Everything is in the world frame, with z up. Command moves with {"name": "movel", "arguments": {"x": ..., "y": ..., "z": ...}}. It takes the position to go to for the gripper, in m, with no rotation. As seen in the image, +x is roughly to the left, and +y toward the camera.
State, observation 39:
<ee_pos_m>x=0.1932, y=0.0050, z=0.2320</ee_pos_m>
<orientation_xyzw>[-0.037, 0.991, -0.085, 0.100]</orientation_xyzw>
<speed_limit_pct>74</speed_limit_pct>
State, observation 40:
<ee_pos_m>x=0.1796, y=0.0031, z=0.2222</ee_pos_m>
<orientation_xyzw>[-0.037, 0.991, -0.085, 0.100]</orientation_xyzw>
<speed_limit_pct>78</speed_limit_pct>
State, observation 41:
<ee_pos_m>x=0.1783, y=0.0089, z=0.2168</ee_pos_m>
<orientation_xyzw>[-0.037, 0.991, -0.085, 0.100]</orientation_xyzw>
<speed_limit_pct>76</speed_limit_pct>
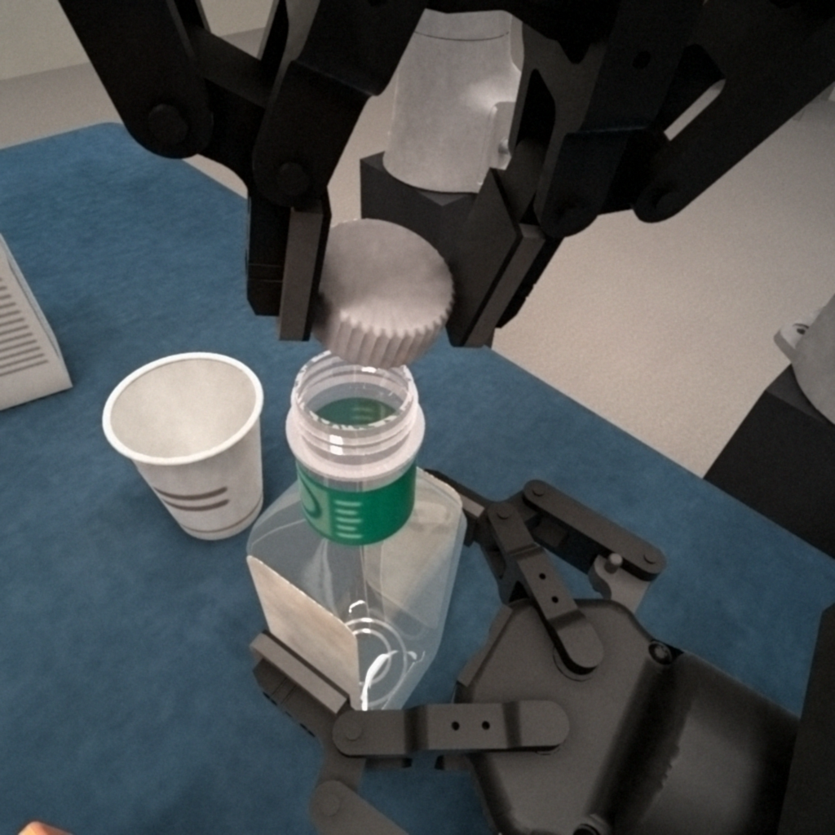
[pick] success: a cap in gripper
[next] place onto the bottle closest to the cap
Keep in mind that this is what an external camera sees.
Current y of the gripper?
0.0089 m
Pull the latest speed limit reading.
76%
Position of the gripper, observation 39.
x=0.1932, y=0.0050, z=0.2320
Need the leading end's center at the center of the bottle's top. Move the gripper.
{"name": "movel", "arguments": {"x": 0.1837, "y": 0.0227, "z": 0.2037}}
